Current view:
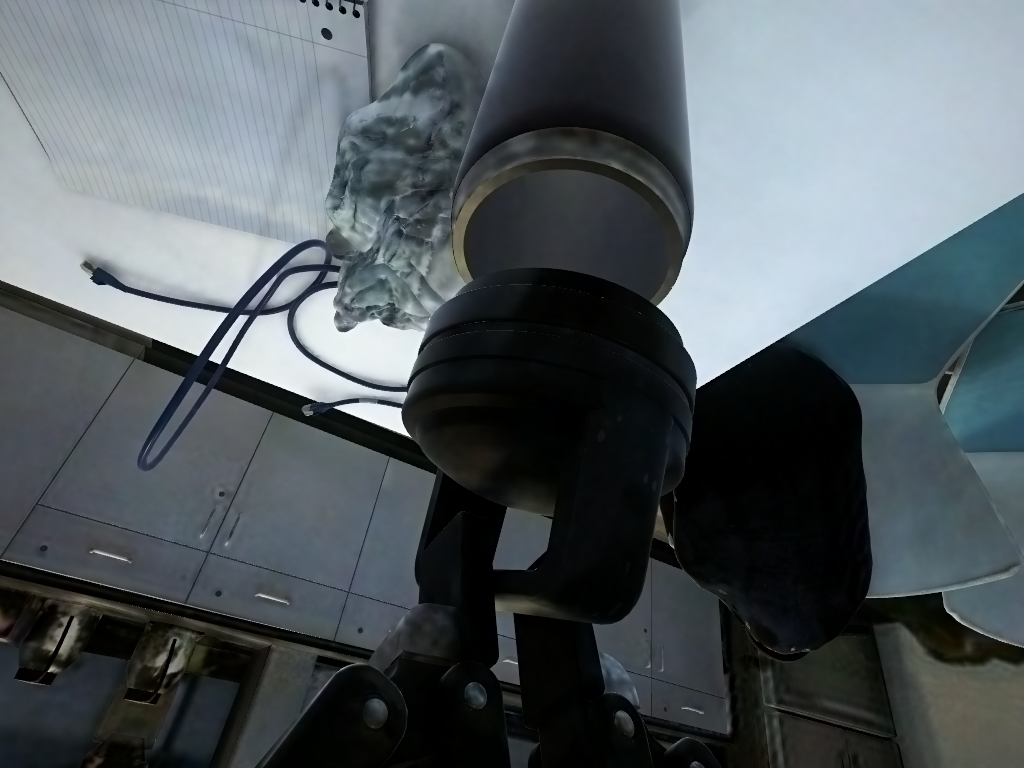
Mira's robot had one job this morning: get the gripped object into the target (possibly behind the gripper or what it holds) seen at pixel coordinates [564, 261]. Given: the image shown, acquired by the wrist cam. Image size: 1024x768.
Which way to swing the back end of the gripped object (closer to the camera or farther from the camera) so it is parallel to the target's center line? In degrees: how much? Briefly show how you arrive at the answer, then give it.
If it were straight, the gripped object would be seen about 50° from end-on
It's seen about 59° from end-on
Its back end leans 59 - 50 = 9° farther from the camera, so its leading end points closer to the camera
Answer: Closer, 9°
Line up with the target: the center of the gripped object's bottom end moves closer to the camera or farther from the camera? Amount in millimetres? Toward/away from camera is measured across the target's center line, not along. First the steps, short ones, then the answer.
Leading end at x=561, y=344, target at x=564, y=261
Gap along the axis ≈ 39.5 mm
Pushed straight in, it lands at x=572, y=254
Its miss has a component of 7.5 px closer to the camera
Scale that way ≈ 2.26 px/mm
Offset = 7.5 / 2.26 = 3.3 mm
Answer: Farther, 3.3 mm
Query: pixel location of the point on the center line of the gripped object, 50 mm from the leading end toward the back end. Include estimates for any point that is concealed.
x=525, y=508
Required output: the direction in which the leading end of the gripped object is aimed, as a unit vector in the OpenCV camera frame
[0.23, -0.87, 0.43]
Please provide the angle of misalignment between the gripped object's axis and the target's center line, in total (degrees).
10°
